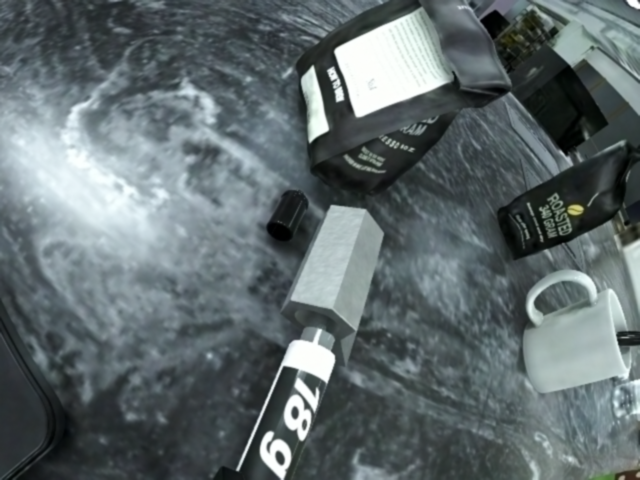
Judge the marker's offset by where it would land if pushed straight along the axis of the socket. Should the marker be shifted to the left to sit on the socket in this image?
Yes
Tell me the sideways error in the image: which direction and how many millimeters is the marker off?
Right, 3 mm
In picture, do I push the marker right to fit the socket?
No
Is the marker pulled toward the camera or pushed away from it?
pulled
